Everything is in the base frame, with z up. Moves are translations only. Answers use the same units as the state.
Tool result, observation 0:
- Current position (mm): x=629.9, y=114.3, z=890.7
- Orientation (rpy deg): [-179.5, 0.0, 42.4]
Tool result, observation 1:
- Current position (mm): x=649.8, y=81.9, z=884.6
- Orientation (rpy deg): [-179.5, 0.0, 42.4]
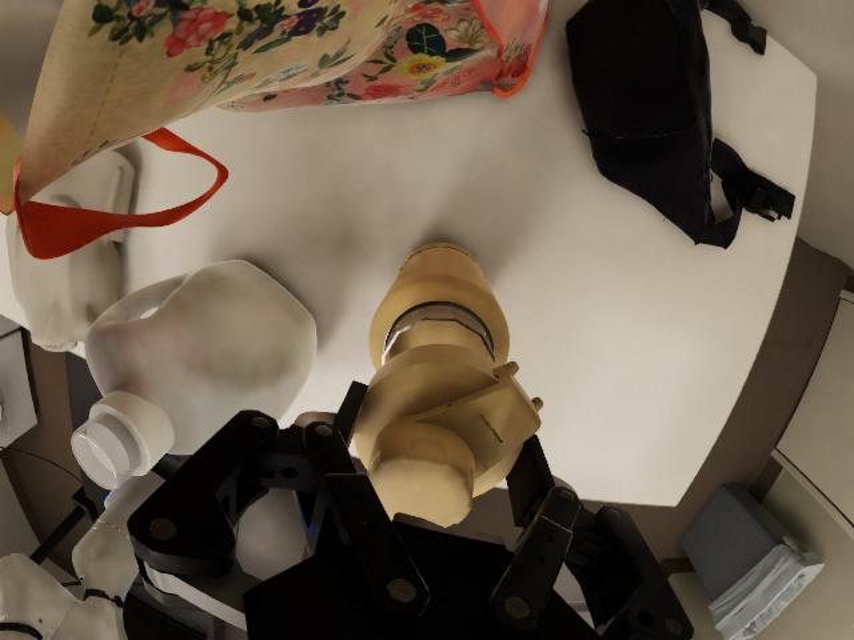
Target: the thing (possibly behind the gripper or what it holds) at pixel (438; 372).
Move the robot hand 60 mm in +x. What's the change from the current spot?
x=60.0, y=0.0, z=0.0
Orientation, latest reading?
[-179.5, 0.0, 42.4]
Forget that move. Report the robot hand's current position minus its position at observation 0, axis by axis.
x=19.9, y=-32.4, z=-6.1
